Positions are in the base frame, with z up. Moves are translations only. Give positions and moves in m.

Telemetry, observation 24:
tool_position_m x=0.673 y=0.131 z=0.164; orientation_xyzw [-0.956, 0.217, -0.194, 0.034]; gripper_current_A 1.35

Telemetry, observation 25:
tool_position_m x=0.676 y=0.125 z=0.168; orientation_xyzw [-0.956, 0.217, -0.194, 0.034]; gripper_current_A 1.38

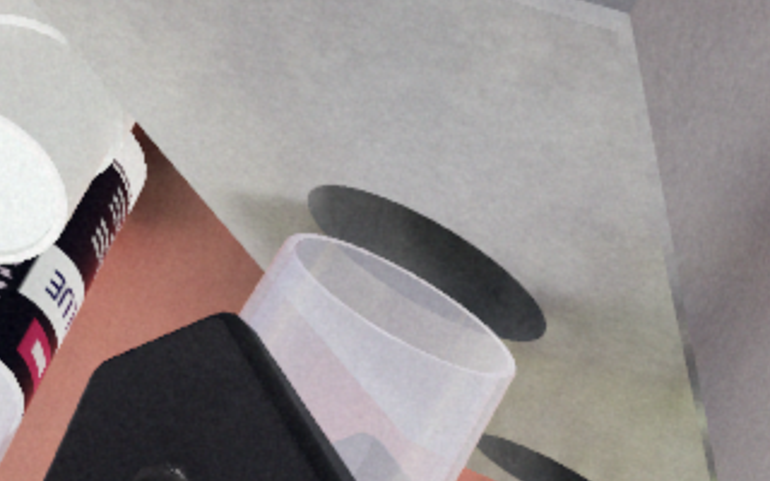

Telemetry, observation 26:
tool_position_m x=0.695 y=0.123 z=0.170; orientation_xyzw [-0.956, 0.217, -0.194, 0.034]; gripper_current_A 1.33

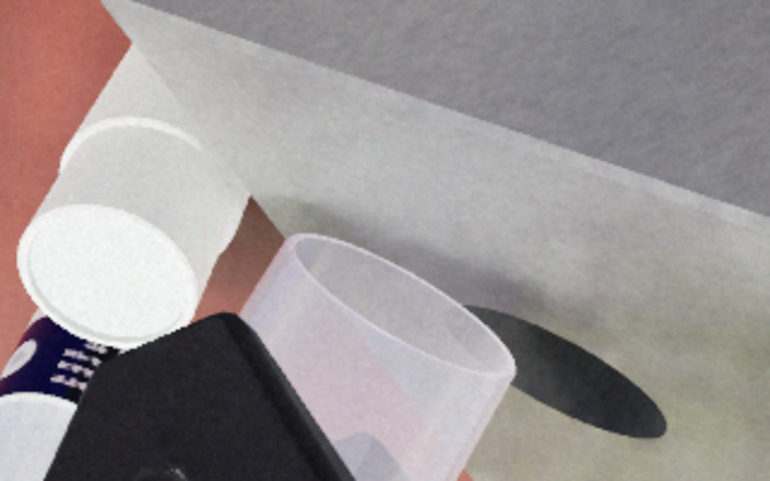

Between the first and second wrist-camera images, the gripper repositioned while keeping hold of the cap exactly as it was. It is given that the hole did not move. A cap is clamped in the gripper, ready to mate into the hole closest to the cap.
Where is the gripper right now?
x=0.695 y=0.123 z=0.170
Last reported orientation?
[-0.956, 0.217, -0.194, 0.034]
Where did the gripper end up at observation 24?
x=0.673 y=0.131 z=0.164
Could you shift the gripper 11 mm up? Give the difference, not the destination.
x=0.000 y=0.000 z=0.011
